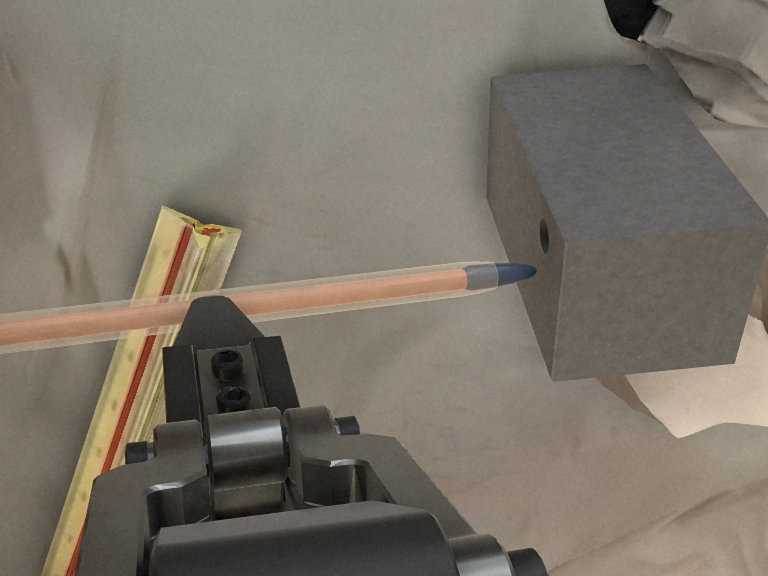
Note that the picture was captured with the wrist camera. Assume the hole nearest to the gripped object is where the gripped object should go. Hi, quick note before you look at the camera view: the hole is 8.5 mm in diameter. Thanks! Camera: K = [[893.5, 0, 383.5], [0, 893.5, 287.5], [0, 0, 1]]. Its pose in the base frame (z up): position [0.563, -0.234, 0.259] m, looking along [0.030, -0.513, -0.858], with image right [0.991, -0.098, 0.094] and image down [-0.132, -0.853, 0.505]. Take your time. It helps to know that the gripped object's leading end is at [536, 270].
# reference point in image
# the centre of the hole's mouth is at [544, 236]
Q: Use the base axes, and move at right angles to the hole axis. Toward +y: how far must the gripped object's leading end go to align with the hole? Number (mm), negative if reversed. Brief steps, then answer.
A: Move toward the bottom of the picture ≈ -7.9 mm, along [-0.04, -0.87, 0.49]
Move further from the camera ≈ 3.1 mm, along [-0.02, -0.49, -0.87]
y: -7.9 × -0.87 + 3.1 × -0.49 = 5.4 mm
So: 5.4
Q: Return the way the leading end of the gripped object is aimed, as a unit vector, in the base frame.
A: [0.97, -0.15, -0.22]
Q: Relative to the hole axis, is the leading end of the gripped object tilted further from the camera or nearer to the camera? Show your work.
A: If it were straight, the gripped object would be seen about 77° from end-on
It's seen about 63° from end-on
Its tail end leans 77 - 63 = 14° nearer to the camera, so its leading end points further from the camera
So: further
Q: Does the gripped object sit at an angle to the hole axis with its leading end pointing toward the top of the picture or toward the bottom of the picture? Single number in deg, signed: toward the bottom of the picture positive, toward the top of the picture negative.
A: -1
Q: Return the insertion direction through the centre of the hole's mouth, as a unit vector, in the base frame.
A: [1.00, -0.05, 0.00]
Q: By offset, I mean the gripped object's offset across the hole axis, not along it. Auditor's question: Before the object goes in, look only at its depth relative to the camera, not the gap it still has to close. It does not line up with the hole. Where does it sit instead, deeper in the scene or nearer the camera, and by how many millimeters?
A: Nearer the camera, 3.1 mm
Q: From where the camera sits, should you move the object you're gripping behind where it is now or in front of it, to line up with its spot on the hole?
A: Behind
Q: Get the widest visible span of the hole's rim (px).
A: 36
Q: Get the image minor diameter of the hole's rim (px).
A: 9
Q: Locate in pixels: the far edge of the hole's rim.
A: [539, 236]
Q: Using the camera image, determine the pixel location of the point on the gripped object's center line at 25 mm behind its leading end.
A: [436, 282]
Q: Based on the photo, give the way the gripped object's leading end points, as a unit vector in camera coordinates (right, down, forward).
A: [0.95, -0.11, 0.29]
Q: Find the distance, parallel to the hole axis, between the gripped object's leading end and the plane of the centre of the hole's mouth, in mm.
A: 3.4 mm
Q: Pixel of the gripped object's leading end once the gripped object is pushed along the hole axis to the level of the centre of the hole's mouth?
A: [550, 269]
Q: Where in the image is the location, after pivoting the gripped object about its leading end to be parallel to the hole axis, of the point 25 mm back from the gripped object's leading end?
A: [430, 280]
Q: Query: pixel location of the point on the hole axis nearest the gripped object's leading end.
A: [530, 237]
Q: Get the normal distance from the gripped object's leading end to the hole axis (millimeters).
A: 8.5
